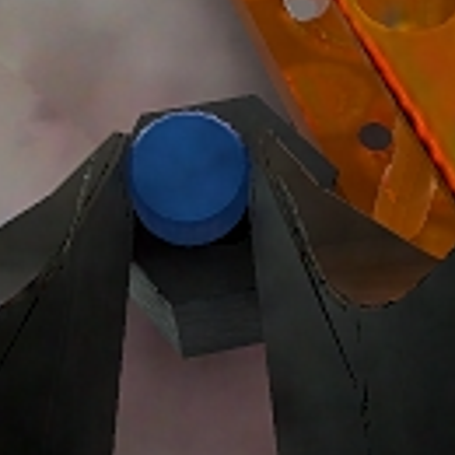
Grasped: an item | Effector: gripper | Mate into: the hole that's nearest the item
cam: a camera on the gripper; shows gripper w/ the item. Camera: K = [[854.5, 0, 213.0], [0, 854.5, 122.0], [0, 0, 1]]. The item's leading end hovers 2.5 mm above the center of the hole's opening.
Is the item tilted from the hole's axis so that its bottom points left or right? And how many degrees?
0°
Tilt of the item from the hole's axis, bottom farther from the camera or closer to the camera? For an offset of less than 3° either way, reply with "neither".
farther
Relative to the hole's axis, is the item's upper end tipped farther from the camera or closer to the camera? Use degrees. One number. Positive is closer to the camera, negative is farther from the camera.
13
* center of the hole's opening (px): (216, 190)
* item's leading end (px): (190, 186)
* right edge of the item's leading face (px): (249, 180)
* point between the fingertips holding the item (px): (186, 122)
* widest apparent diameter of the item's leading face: 119 px
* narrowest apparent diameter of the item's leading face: 114 px
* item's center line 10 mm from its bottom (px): (188, 170)
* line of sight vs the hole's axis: 29°
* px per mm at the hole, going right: 5.5
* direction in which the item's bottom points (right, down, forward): [0.01, 0.34, 0.94]
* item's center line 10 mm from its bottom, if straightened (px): (186, 158)
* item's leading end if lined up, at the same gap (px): (215, 184)
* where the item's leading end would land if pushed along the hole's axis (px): (191, 193)
